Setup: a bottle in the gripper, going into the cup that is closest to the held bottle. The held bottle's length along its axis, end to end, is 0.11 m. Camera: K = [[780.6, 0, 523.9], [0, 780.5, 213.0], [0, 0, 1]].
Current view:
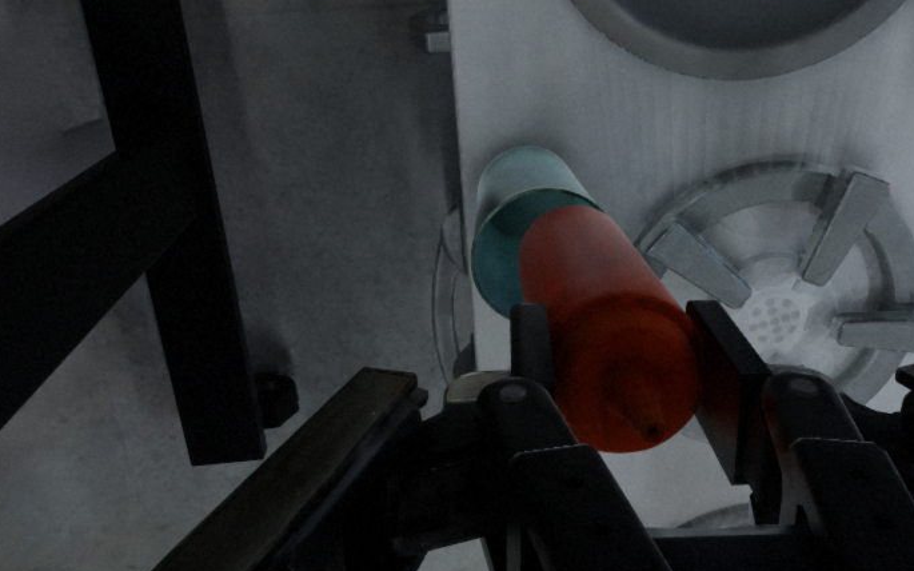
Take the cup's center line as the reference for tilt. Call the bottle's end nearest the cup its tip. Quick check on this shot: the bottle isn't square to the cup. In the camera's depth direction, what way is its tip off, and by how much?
Away from the camera, 7°

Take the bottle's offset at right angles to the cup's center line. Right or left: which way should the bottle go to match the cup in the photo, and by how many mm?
Left, 8 mm
